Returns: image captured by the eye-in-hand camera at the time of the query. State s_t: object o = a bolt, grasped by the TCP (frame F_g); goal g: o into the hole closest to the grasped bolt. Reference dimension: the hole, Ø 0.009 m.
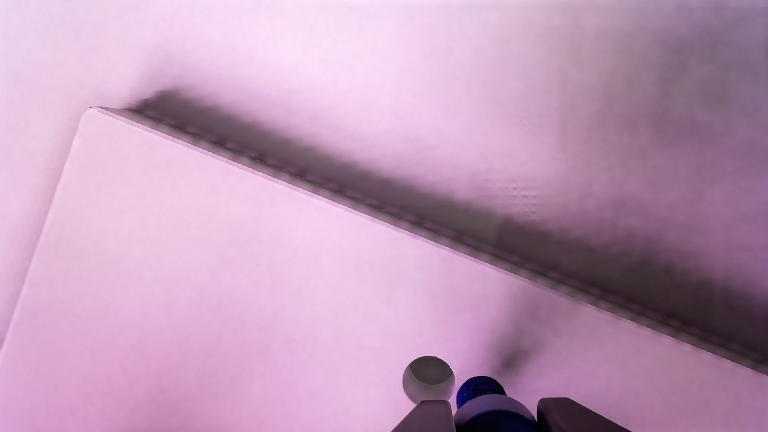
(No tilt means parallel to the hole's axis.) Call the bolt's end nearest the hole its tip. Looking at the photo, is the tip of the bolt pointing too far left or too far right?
It's pointing too far left.
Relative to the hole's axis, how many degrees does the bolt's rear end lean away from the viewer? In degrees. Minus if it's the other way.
-2.3
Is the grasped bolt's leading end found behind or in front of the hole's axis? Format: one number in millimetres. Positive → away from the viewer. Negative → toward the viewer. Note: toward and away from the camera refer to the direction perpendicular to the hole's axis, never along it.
+0.4
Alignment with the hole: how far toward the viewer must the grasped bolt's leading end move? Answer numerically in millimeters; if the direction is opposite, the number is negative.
+0.4
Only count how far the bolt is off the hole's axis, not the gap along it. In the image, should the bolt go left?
Yes
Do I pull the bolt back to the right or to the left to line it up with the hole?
left
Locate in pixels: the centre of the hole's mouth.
(429, 381)
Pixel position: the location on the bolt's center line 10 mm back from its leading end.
(486, 417)
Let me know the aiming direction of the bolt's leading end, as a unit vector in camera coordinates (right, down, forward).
[0.05, -0.03, 1.00]
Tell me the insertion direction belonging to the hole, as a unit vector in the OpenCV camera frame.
[0.10, -0.07, 0.99]
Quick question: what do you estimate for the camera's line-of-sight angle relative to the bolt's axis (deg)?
15.3°
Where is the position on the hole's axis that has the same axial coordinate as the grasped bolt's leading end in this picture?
(427, 393)
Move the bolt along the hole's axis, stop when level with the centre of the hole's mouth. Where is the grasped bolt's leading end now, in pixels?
(480, 388)
